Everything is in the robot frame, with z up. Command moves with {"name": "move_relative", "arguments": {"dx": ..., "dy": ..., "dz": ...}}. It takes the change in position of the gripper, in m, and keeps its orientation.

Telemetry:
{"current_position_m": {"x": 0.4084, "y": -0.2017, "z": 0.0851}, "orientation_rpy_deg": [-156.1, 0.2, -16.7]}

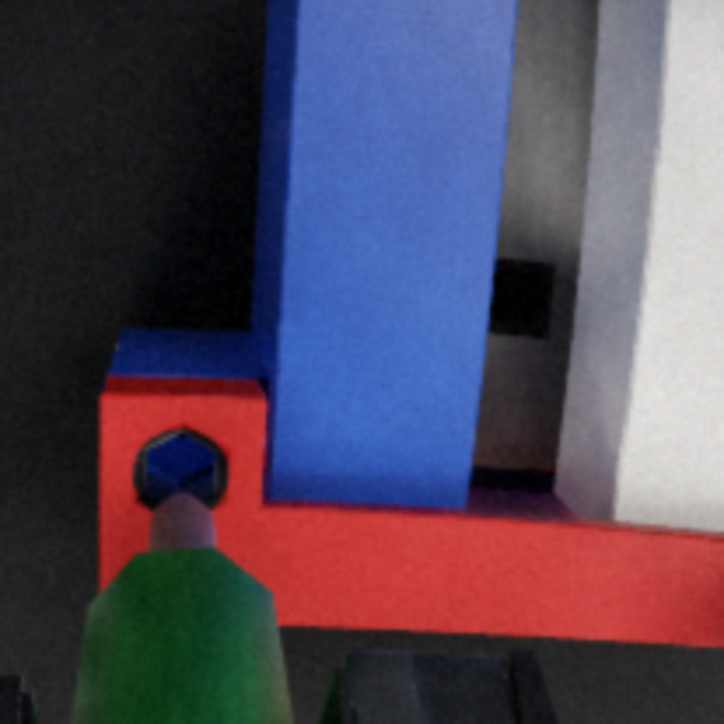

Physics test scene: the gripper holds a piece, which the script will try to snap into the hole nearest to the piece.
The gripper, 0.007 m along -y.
{"name": "move_relative", "arguments": {"dx": 0.0000, "dy": -0.0070, "dz": 0.0000}}
